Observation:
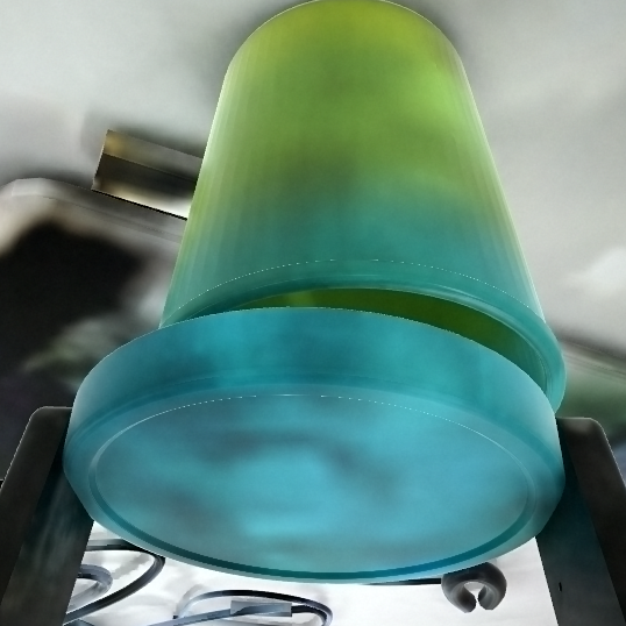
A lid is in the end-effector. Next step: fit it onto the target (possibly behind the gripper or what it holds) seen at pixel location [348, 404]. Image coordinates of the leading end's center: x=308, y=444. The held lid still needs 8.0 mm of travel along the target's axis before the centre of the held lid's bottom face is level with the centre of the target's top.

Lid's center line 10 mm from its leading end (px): x=307, y=506
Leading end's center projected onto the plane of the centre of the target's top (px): x=309, y=398
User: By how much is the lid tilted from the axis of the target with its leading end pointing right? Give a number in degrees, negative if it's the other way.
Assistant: 1
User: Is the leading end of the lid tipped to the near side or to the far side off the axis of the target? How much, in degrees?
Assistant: 0 deg
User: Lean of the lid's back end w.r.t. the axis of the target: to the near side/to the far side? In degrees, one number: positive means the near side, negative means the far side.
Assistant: 0
